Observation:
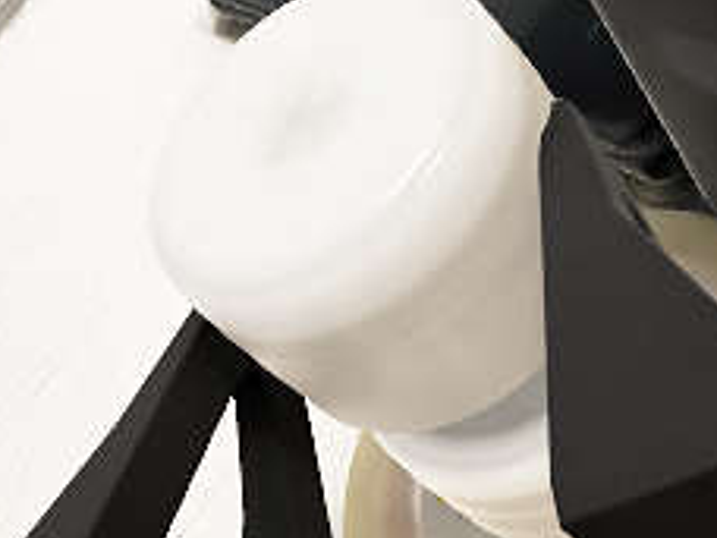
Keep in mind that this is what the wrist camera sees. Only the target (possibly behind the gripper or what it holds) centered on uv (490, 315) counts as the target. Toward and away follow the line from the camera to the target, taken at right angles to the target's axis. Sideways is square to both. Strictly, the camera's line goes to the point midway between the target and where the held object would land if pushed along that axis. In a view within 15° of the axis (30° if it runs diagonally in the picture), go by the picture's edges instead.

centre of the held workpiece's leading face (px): x=438, y=260
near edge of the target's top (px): x=586, y=416
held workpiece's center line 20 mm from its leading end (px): x=362, y=182
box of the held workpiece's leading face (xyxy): [284, 108, 613, 432]
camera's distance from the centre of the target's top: 18.8 cm
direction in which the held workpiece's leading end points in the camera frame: [0.53, 0.56, 0.64]
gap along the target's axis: 17.7 mm
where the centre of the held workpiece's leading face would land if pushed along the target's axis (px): x=491, y=316
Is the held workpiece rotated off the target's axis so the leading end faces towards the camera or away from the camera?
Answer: towards
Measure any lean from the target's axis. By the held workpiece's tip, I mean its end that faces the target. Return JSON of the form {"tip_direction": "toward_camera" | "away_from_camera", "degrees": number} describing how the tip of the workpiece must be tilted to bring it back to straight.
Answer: {"tip_direction": "away_from_camera", "degrees": 4}
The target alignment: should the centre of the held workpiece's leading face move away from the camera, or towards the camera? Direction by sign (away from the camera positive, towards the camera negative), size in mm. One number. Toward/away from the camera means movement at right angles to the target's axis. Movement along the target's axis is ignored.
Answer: 0.2
